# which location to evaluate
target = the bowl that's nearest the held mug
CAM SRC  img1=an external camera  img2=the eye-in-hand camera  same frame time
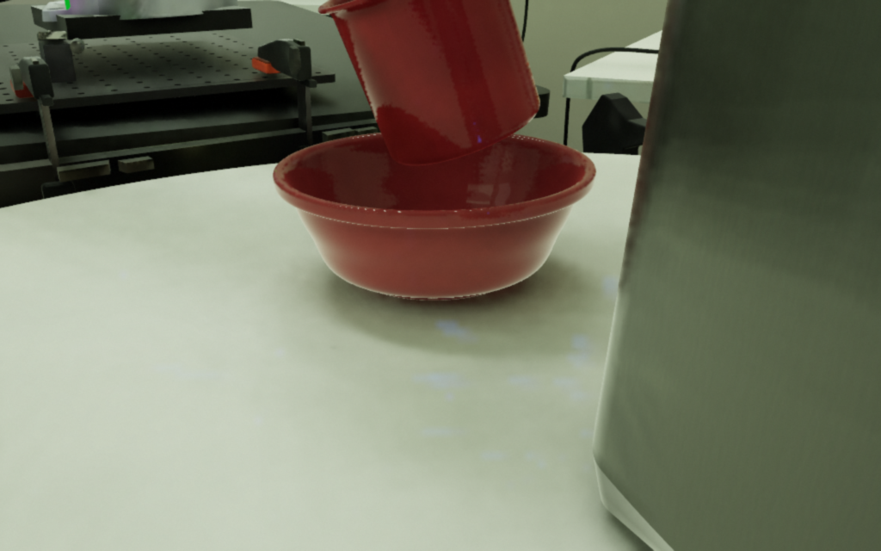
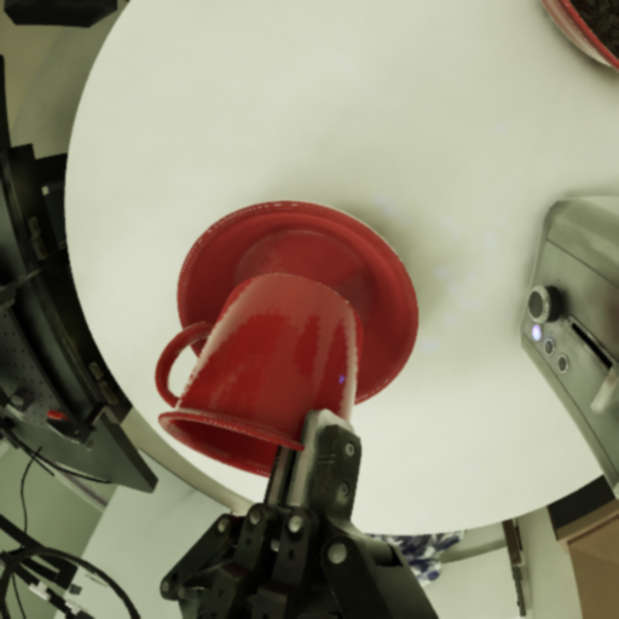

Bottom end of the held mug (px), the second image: x=294, y=322
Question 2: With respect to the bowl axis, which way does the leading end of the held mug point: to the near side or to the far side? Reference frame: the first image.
Far side
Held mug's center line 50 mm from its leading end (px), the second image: x=270, y=400
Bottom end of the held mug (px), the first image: x=466, y=132
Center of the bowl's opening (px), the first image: x=434, y=163
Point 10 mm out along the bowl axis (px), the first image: x=434, y=143
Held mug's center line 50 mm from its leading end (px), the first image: x=432, y=37
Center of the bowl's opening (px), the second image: x=290, y=329
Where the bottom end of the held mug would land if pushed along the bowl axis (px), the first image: x=466, y=162
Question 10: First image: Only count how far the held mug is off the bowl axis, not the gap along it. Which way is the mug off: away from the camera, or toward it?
away
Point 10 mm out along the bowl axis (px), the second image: x=287, y=338
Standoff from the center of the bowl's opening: 15 mm
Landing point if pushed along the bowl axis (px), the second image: x=298, y=309
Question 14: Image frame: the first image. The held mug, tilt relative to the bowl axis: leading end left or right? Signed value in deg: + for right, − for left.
19
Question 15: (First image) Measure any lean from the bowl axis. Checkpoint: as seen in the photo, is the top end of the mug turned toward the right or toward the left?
left
